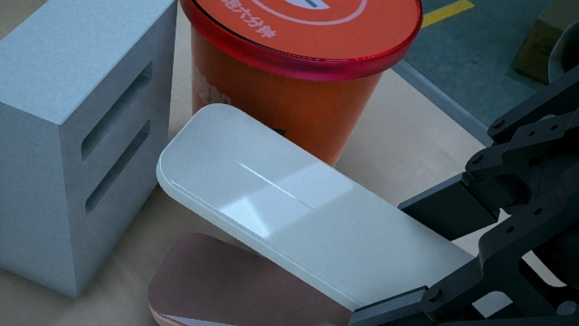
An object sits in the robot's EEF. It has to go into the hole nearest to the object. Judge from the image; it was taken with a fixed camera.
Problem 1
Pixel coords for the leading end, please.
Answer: (179,133)
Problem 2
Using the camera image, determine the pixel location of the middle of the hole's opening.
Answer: (119,107)
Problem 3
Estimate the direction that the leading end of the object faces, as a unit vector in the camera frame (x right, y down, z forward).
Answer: [-0.85, -0.53, 0.01]
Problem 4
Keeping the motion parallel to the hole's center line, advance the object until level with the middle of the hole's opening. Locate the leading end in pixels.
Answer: (118,109)
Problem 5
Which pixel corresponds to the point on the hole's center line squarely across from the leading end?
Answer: (180,131)
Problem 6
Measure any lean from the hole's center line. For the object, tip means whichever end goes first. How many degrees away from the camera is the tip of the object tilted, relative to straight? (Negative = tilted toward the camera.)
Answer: -4°
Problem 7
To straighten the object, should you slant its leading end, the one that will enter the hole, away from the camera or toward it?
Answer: away
